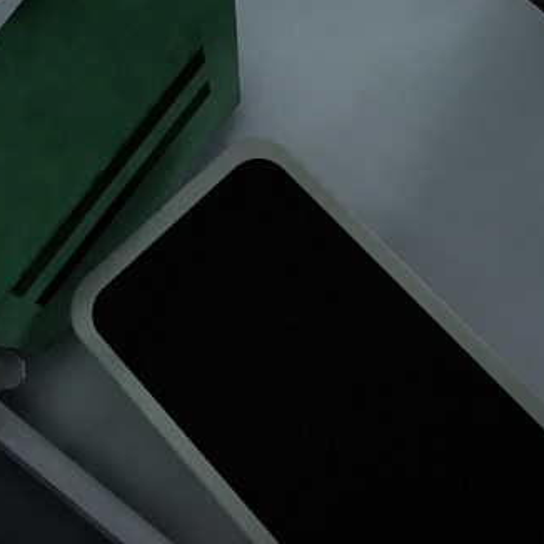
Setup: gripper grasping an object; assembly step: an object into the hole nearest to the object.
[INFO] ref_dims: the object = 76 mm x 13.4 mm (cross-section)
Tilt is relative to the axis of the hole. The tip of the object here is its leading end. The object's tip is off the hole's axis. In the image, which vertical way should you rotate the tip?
Down
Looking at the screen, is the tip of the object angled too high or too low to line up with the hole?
Too high
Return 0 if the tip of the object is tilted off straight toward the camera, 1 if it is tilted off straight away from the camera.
1
